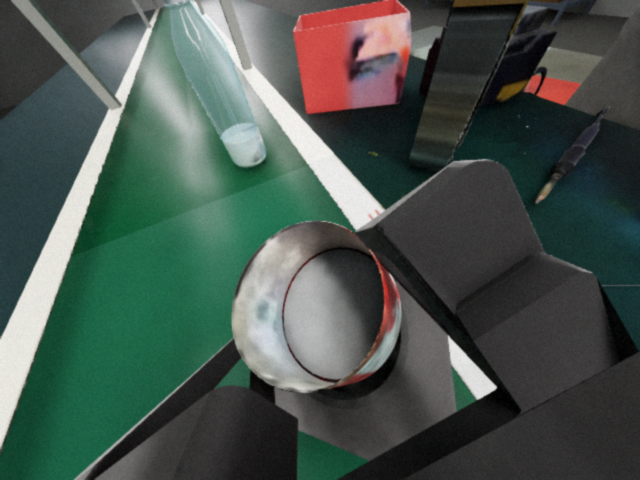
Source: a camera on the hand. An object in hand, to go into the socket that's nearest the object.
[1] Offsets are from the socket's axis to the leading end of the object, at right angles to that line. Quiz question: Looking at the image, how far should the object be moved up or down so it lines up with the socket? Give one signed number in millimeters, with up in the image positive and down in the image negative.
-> -10.9 mm
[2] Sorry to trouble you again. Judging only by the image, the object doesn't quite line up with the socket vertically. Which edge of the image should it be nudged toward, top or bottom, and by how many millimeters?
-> Bottom, 10.9 mm
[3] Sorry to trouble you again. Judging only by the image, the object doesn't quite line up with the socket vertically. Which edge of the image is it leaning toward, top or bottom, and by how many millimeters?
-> Top, 10.9 mm
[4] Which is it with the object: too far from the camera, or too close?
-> Too close to the camera, 1.4 mm.
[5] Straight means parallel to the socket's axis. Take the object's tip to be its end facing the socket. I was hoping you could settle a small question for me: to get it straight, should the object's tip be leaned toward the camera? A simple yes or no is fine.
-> No
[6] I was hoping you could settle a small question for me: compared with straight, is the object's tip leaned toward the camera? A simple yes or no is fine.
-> Yes
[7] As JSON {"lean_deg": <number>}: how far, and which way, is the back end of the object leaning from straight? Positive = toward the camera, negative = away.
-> {"lean_deg": -6}
